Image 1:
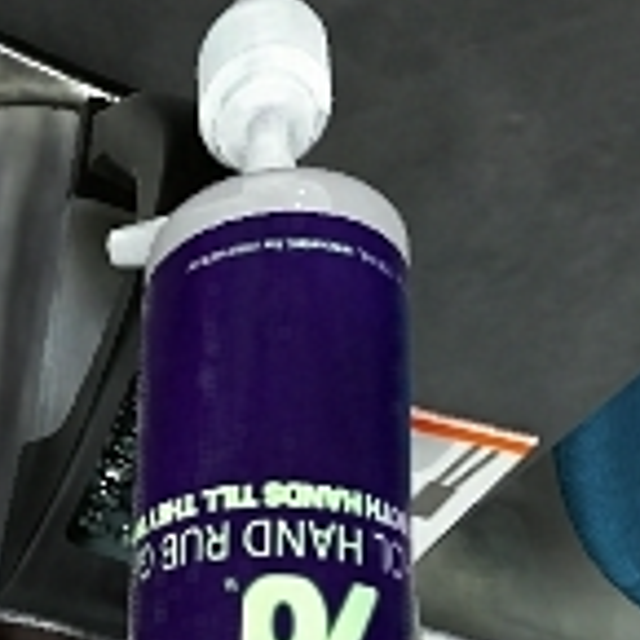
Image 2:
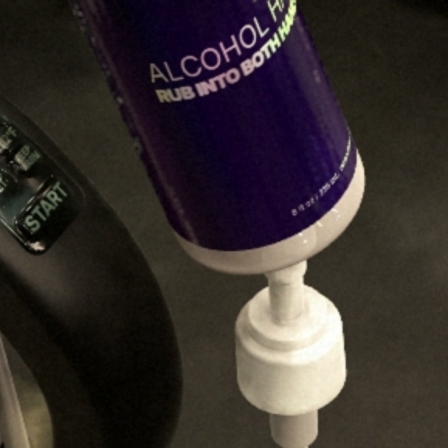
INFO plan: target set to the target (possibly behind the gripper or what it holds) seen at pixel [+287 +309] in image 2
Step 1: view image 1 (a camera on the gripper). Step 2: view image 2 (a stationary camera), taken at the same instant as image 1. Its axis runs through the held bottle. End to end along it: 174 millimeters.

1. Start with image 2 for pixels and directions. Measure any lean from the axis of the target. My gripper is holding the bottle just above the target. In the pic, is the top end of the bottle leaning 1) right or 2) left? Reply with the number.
2
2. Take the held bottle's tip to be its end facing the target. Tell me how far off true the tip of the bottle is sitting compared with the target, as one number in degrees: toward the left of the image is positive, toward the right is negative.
-14°
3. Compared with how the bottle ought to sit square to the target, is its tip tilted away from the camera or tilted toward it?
Toward it
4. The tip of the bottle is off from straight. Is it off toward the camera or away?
toward
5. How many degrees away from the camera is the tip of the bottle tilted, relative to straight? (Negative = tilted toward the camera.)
-2°
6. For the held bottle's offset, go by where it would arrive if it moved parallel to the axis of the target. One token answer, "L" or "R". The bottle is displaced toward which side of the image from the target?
L
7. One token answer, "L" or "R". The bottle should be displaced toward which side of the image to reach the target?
R
